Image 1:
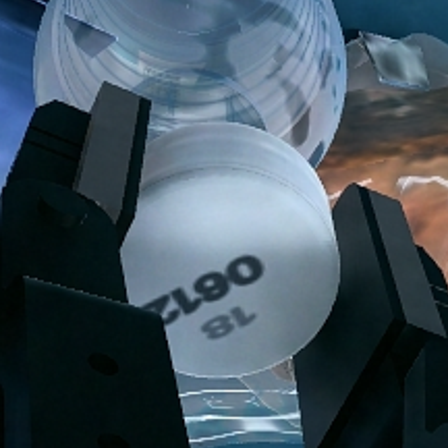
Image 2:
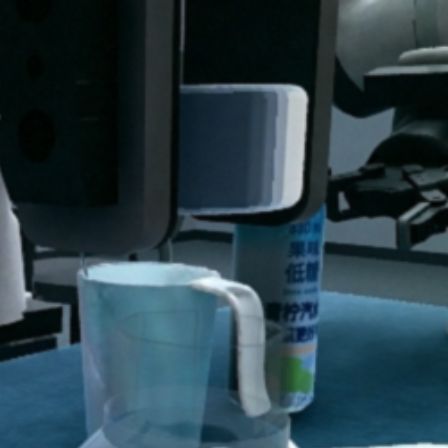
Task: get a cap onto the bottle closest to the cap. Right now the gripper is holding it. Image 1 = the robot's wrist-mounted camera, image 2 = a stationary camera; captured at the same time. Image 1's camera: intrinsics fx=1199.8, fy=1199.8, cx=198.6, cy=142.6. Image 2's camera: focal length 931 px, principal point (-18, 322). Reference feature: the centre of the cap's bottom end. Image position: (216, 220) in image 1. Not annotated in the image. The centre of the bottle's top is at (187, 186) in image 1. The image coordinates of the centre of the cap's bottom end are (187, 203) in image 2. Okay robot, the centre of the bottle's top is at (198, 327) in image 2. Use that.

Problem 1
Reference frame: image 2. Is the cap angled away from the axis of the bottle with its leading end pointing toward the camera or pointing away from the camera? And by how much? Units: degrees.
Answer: away, 0.4°
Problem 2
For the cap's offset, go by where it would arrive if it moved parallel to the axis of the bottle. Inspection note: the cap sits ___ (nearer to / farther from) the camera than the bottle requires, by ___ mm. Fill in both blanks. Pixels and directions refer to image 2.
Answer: Farther from, 4.7 mm
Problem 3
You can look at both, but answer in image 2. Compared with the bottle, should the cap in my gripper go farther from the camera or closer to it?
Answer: It should go closer to the camera.
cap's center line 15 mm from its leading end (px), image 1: (217, 277)
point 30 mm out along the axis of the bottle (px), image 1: (185, 291)
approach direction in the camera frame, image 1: [0.00, -0.41, 0.91]
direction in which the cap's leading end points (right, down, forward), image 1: [0.01, -0.41, 0.91]
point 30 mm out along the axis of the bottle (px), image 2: (207, 108)
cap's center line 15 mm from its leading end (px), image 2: (191, 95)
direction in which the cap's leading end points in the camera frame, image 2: [0.01, 0.98, 0.22]
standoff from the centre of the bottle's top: 16.8 mm
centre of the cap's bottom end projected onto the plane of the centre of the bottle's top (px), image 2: (182, 319)
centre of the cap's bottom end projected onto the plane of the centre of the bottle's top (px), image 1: (215, 167)
